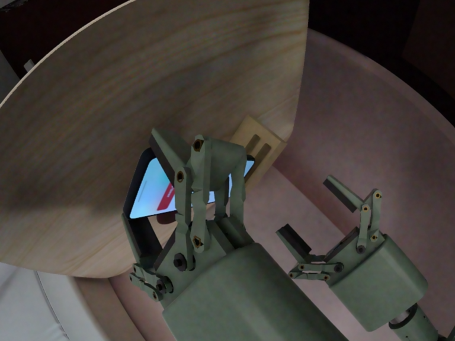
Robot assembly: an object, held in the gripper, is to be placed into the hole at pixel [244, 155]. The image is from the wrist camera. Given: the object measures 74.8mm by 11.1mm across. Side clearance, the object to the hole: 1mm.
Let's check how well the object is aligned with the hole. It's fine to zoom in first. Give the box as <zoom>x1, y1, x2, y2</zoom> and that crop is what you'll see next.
<zoom>80, 90, 310, 320</zoom>
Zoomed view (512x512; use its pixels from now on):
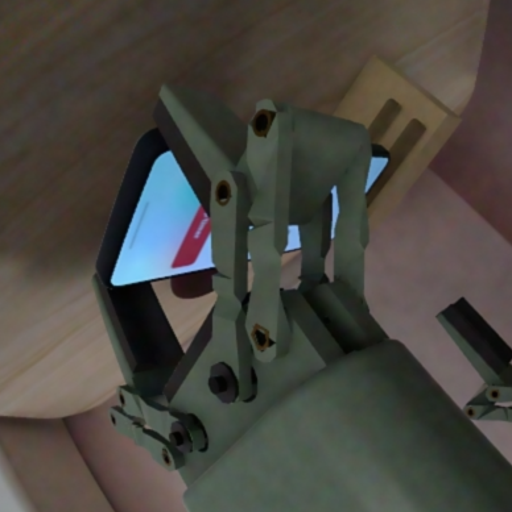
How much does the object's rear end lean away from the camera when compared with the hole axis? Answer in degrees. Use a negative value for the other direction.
-2
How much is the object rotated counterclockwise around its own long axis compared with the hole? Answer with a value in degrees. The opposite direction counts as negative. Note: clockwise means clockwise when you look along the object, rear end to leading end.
+1
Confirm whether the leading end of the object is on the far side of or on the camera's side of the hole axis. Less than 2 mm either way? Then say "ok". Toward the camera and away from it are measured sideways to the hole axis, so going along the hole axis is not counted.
Camera's side
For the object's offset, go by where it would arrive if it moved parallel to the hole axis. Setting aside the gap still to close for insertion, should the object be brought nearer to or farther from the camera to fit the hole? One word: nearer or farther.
farther
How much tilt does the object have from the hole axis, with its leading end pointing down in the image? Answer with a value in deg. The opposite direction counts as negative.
0
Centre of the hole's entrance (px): (365, 145)
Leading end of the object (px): (357, 195)
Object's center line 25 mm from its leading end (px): (335, 197)
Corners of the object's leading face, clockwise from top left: (380, 148), (392, 158), (335, 238), (325, 228)
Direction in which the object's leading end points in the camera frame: [0.57, -0.02, 0.82]
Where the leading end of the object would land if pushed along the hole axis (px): (381, 193)
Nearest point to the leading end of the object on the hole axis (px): (340, 143)
